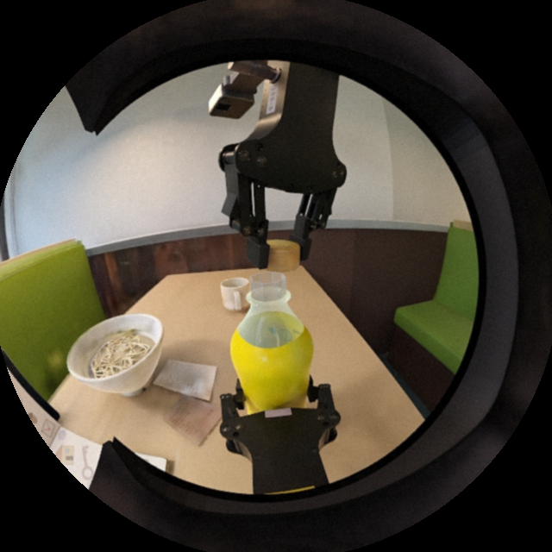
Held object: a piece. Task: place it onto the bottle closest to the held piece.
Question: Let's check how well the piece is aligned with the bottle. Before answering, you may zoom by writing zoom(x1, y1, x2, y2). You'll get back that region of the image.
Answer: zoom(250, 220, 350, 320)
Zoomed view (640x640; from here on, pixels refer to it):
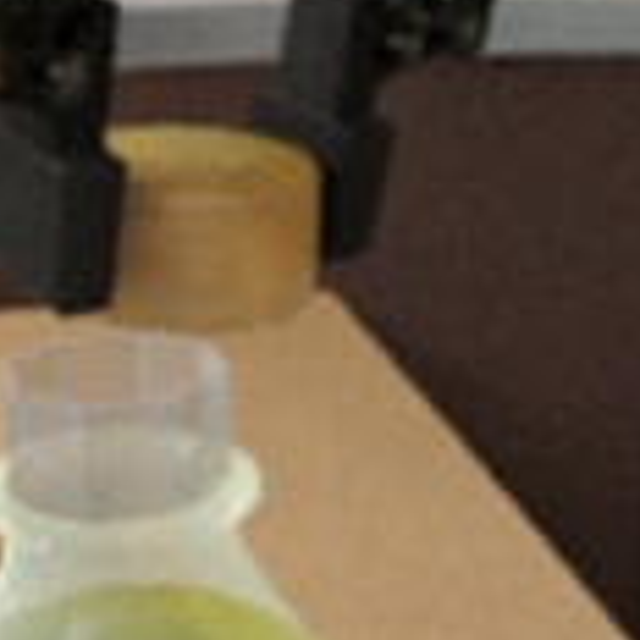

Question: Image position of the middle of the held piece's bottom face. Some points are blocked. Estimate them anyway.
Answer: (181, 286)

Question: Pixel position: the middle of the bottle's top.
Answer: (111, 366)

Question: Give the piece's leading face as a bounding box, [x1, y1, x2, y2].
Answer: [48, 244, 313, 337]

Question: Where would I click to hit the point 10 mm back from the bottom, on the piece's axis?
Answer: (185, 205)

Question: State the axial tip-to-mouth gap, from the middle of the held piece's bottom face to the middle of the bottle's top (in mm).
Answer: 4.3

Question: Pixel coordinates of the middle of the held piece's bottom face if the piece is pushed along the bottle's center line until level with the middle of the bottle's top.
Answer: (182, 320)

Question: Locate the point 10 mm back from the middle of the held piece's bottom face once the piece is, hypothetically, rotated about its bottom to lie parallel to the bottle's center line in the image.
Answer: (178, 203)

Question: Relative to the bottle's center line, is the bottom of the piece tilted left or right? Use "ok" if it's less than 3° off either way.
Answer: Left

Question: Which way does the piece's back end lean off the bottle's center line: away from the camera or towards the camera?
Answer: Towards

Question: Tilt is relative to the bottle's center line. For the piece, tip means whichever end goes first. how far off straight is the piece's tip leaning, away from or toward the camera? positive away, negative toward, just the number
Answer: +5.1°

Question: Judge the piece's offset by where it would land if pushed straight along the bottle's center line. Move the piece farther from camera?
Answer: No

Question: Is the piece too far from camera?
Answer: Yes

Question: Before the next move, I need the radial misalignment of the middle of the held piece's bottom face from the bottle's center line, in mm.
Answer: 17.8
